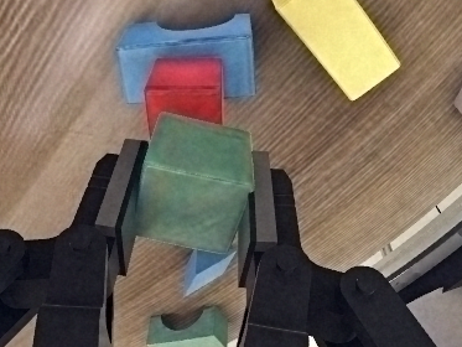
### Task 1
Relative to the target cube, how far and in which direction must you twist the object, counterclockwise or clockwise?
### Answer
Twist it 15° counterclockwise.
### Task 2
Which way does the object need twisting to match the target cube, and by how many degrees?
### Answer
Counterclockwise, 15°
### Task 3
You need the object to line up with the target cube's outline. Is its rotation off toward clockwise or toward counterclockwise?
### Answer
It's off toward clockwise.
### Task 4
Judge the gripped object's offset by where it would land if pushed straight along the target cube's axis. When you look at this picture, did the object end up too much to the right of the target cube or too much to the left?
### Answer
right
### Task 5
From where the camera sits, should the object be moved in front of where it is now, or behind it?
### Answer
behind
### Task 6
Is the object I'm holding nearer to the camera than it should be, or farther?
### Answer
It's nearer than it should be.
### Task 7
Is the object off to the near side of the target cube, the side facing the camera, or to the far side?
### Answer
near
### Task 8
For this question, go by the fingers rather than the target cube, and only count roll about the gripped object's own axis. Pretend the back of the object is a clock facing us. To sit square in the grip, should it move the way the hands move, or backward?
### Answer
It should move backward, 9°.
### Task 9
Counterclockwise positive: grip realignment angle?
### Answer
+9°
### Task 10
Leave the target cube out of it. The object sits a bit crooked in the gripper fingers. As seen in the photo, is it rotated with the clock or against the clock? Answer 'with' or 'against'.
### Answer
with
